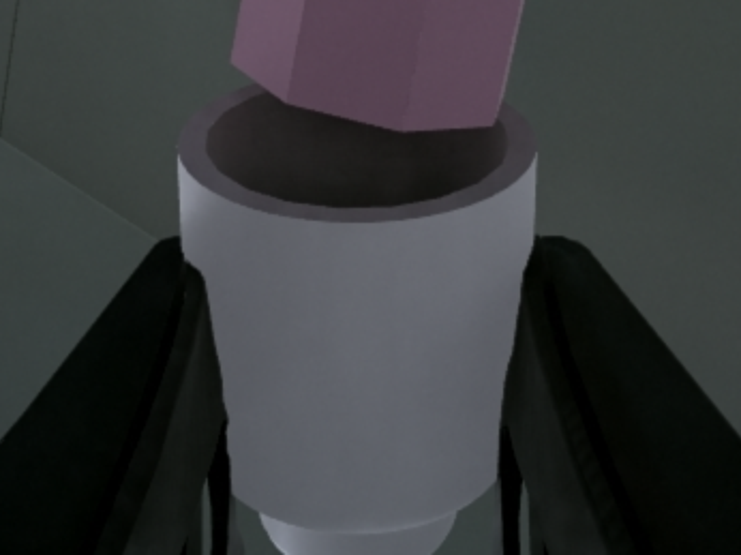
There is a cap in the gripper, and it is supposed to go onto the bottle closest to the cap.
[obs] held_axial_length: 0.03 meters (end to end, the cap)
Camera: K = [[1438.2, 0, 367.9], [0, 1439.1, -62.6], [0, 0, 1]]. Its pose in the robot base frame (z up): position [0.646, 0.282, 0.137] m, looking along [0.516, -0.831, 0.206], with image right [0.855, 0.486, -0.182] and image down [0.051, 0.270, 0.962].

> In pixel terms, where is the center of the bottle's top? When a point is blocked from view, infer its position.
(371, 79)
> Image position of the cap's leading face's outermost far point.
(367, 69)
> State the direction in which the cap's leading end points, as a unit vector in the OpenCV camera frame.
[0.00, -0.96, -0.29]
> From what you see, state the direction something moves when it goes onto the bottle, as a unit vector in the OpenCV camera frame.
[0.18, -0.96, -0.21]
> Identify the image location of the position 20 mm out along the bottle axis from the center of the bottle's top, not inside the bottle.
(317, 354)
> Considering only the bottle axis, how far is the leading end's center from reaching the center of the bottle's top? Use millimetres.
4.0 mm
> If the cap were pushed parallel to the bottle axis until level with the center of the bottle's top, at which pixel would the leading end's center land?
(368, 80)
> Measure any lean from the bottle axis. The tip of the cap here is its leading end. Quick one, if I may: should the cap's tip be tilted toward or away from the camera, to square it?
Away
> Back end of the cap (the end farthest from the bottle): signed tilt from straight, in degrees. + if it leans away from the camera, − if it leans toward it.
5.5°
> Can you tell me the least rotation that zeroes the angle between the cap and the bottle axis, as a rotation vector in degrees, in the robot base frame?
[1, -11, 0]
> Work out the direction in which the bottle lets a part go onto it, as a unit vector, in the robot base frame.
[0.00, 0.00, -1.00]
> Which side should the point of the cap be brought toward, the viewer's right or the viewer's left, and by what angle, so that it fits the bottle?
The viewer's right, 10.1°
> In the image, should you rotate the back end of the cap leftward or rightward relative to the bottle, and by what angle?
Leftward, 10.1°
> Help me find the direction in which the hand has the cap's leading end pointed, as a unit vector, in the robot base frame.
[-0.20, -0.02, -0.98]
